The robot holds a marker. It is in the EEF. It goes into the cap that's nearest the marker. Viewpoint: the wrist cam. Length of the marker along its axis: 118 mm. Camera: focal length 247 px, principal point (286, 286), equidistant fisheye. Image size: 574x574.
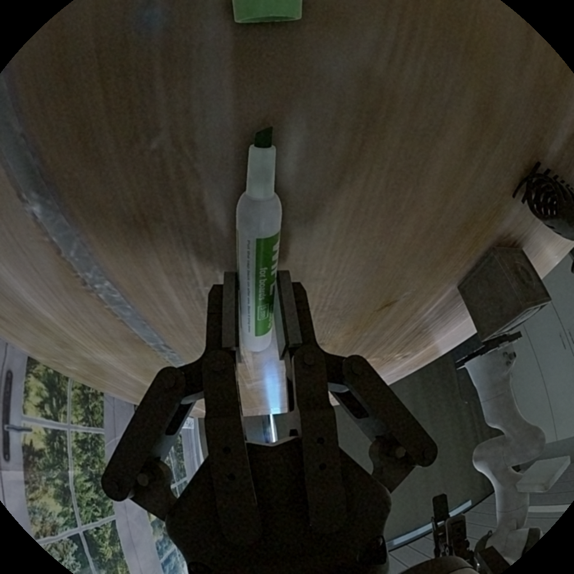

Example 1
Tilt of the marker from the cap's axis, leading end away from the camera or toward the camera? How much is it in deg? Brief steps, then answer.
If it were straight, the marker would be seen about 109° from end-on
It's seen about 101° from end-on
Its back end leans 109 - 101 = 8° toward the camera, so its leading end points away from the camera
So: 8° away
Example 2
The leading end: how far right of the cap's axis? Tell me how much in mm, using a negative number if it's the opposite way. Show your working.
Leading end at (267, 126), cap at (268, 19)
Gap along the axis ≈ 32.2 mm
Pushed straight in, it lands at (261, 20)
Its miss has a component of 7.2 px left
Scale that way ≈ 4.19 px/mm
Offset = 7.2 / 4.19 = 1.7 mm
So: -1.7
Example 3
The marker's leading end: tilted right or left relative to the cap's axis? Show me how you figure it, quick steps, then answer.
Leading end at (267, 126)
50 mm back along its center line: (259, 253)
If it were straight, that would be at (275, 241)
The difference has a component of 16.1 px left
At about 2.43 px/mm, that's 16.1 / 2.43 = 6.6 mm
Its back end leans asin(6.6 / 50) = 8° that way, so its leading end points right
So: right
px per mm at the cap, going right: 4.3
